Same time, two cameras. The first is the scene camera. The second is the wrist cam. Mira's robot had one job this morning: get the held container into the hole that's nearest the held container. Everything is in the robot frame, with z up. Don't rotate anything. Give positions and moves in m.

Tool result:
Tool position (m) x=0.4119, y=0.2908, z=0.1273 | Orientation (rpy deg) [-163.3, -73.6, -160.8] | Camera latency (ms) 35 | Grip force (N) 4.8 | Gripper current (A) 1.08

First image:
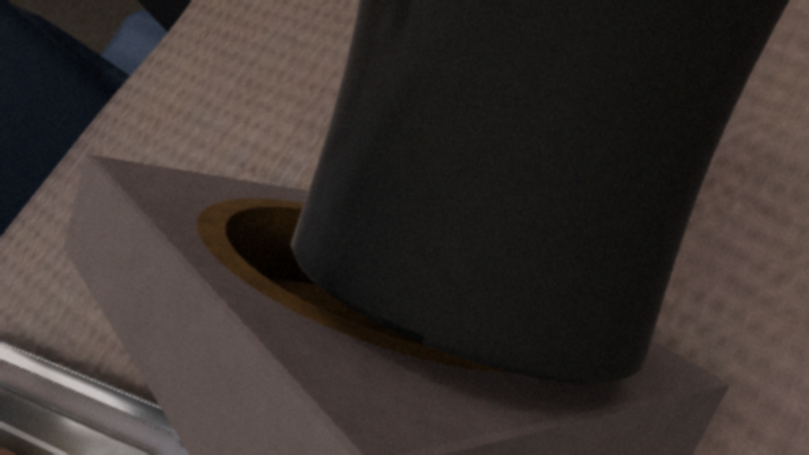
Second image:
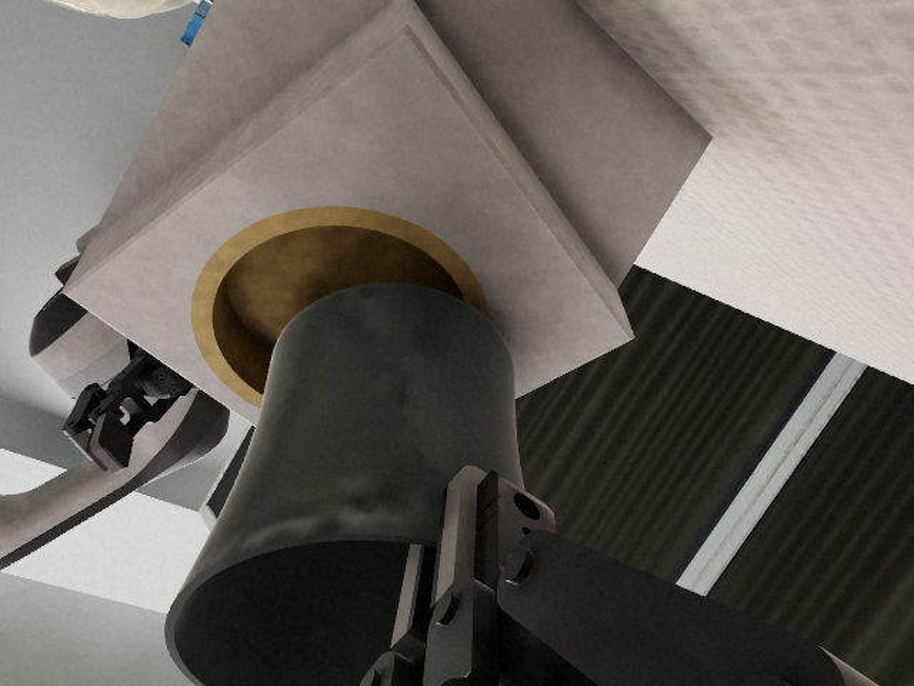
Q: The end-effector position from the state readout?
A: x=0.4119, y=0.2908, z=0.1273
